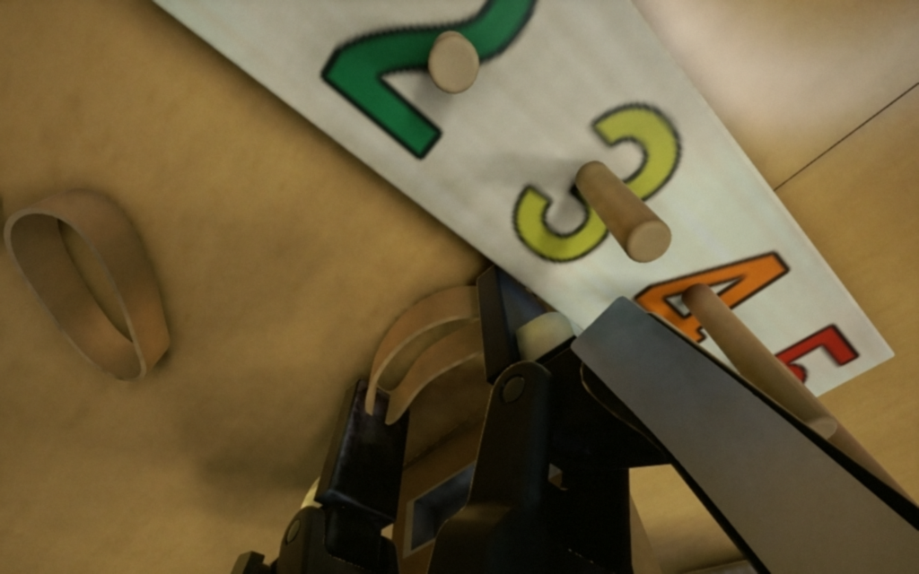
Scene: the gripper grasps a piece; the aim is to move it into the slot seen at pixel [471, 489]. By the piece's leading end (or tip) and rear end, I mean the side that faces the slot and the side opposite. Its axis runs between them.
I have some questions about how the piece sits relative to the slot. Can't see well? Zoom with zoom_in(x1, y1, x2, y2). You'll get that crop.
zoom_in(300, 144, 730, 574)
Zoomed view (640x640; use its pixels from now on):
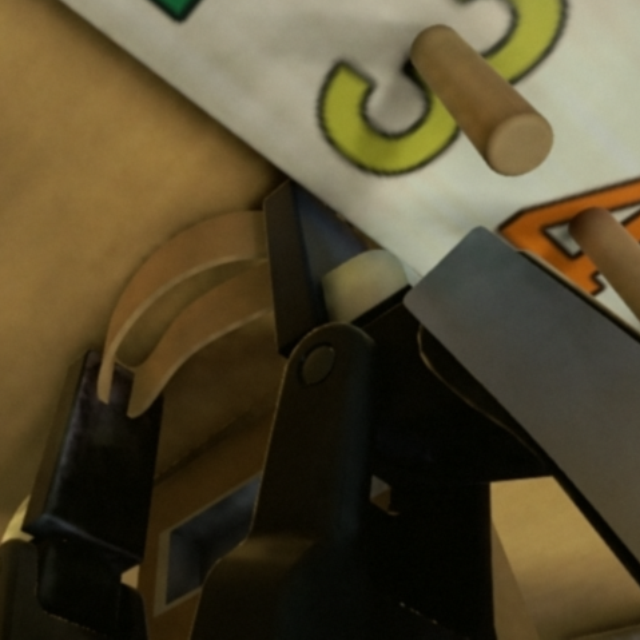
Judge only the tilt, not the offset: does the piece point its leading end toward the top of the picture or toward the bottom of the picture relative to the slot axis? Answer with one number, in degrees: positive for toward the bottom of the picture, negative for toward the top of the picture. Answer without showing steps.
-0.3
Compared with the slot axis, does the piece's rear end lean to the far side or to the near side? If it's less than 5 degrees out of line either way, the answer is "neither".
neither
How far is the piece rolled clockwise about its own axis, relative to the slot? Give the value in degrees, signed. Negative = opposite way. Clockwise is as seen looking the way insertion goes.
0.4
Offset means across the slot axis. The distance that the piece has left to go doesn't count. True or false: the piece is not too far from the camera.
True
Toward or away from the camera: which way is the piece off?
Toward the camera
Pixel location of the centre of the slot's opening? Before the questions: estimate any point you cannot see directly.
(256, 514)
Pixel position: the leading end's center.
(219, 332)
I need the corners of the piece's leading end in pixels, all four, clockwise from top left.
(138, 374), (314, 235), (324, 278), (131, 421)
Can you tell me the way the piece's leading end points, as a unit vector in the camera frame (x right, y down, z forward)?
[0.71, 0.57, 0.41]
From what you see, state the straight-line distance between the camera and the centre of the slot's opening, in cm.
14.7 cm
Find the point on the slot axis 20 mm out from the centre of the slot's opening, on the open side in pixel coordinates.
(188, 478)
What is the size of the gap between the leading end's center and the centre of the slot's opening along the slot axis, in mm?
34.4
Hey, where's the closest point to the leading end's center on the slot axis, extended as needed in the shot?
(133, 448)
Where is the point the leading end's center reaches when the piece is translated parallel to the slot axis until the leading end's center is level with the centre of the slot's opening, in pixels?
(332, 409)
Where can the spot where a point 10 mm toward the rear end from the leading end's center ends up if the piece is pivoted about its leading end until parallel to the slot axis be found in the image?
(182, 306)
